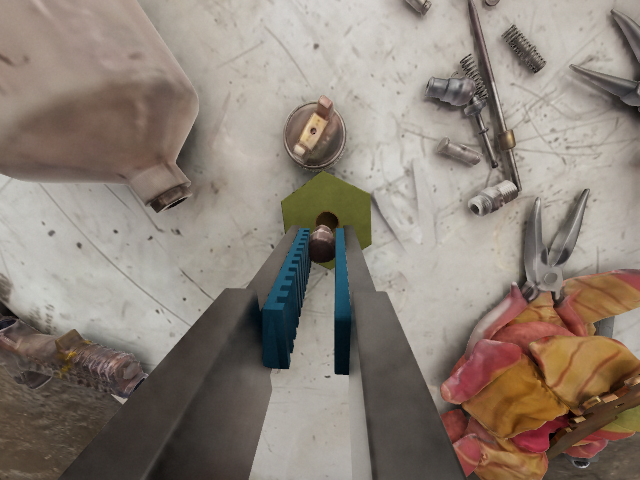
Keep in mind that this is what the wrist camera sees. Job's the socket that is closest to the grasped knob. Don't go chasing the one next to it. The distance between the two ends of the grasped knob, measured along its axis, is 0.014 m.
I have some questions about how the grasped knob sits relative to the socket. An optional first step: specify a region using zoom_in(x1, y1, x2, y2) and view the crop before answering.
zoom_in(270, 180, 370, 280)
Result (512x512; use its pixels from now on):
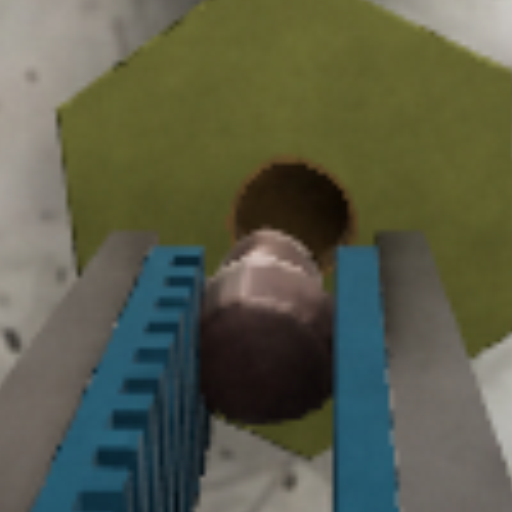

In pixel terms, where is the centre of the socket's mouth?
[291, 221]

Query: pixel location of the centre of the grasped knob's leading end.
[270, 267]

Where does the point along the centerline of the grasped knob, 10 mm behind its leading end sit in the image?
[263, 335]

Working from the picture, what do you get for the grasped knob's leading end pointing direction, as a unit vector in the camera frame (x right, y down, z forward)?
[0.06, -0.54, 0.84]

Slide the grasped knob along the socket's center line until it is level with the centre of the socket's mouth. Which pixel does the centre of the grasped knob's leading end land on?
[278, 205]

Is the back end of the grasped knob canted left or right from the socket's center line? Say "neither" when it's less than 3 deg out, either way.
neither

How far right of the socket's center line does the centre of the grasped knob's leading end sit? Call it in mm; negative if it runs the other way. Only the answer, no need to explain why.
-1.4

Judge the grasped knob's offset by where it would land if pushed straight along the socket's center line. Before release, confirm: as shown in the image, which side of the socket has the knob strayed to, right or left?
Left

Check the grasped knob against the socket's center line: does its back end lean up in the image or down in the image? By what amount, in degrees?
Down, 18 deg

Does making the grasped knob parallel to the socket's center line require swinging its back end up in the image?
Yes
